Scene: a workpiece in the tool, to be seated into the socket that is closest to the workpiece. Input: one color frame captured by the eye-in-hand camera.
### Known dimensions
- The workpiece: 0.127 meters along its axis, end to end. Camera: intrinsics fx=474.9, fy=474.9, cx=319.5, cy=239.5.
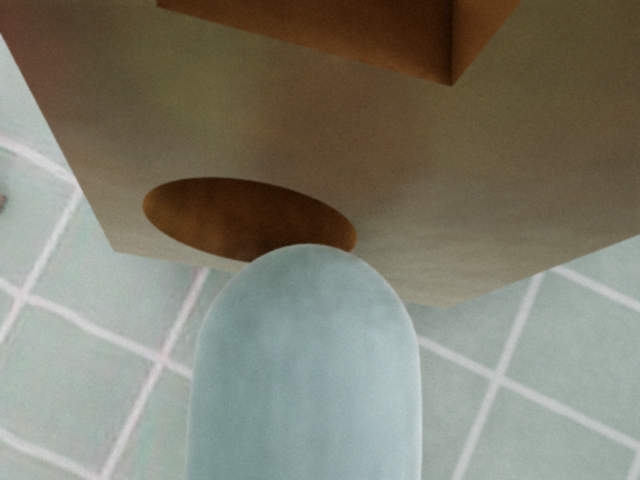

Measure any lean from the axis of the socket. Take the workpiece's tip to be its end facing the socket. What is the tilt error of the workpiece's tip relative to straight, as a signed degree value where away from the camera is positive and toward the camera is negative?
-4°
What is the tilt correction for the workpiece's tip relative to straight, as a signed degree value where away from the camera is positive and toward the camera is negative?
+4°
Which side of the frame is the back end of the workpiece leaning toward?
Right
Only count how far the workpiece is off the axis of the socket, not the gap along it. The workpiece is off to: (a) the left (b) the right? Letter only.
b
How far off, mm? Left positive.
-9.1 mm
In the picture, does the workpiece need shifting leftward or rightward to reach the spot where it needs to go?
It needs shifting leftward.
